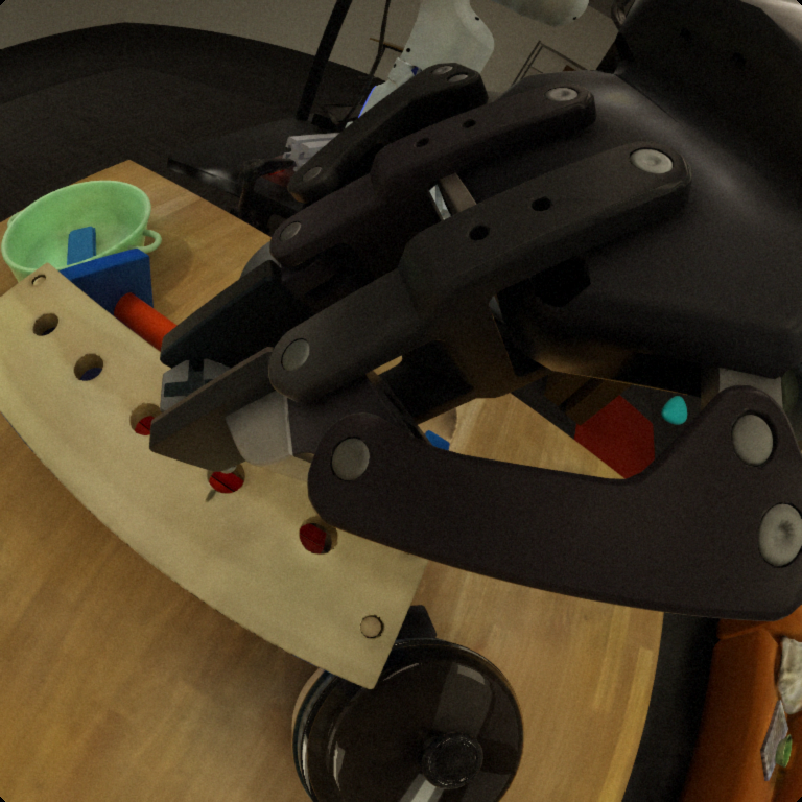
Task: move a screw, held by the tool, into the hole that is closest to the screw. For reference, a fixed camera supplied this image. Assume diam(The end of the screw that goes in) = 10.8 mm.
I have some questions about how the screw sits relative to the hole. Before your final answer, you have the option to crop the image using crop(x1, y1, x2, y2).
crop(160, 440, 270, 550)
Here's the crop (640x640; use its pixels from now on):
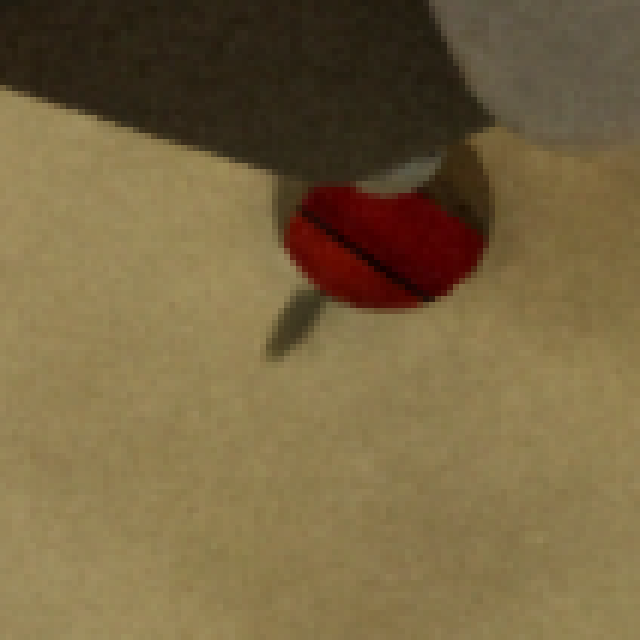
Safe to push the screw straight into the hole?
No. Swing the screw's top 8.8° right and 3.2° away from the camera, pivoting on its lower end. Then slide it straight in.
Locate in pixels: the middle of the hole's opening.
[384, 203]
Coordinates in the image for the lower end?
[389, 141]
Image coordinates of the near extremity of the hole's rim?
[388, 310]
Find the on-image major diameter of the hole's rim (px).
220
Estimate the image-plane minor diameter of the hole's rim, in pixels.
207
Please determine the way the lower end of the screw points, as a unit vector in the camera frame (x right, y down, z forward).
[-0.25, 0.49, 0.84]
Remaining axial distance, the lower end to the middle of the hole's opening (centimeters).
1.0 cm
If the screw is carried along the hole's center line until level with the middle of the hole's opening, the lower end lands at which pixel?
[391, 205]
